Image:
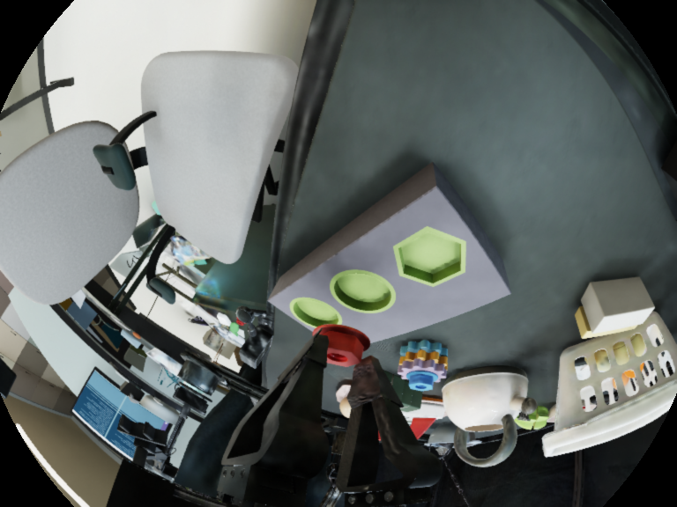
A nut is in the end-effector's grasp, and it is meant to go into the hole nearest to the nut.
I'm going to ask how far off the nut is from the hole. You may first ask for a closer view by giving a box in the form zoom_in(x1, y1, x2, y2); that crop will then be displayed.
zoom_in(290, 250, 420, 380)
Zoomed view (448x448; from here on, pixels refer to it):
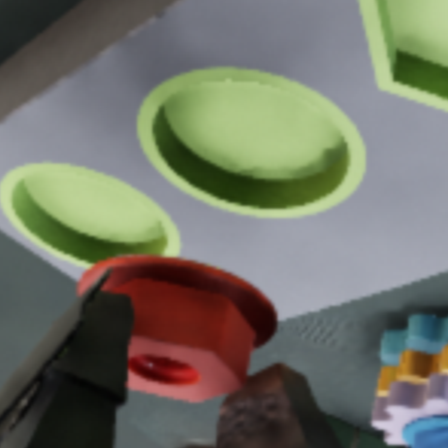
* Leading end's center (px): [178, 303]
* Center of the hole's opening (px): [249, 150]
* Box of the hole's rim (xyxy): [153, 80, 349, 209]
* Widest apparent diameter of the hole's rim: 201 px
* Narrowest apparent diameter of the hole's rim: 122 px
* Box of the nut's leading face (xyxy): [79, 251, 279, 347]
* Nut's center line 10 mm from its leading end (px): [166, 355]
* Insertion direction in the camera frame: [0.26, -0.66, 0.70]
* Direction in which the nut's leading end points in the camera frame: [0.20, -0.68, 0.70]
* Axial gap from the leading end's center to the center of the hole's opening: 34 mm
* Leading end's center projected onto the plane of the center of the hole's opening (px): [222, 153]
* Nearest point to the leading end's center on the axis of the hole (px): [207, 303]
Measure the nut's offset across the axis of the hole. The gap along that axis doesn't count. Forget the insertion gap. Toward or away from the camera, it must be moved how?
Toward the camera
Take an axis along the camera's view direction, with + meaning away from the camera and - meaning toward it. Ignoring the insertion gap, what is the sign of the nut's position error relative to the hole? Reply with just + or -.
+
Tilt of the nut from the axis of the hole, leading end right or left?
Left
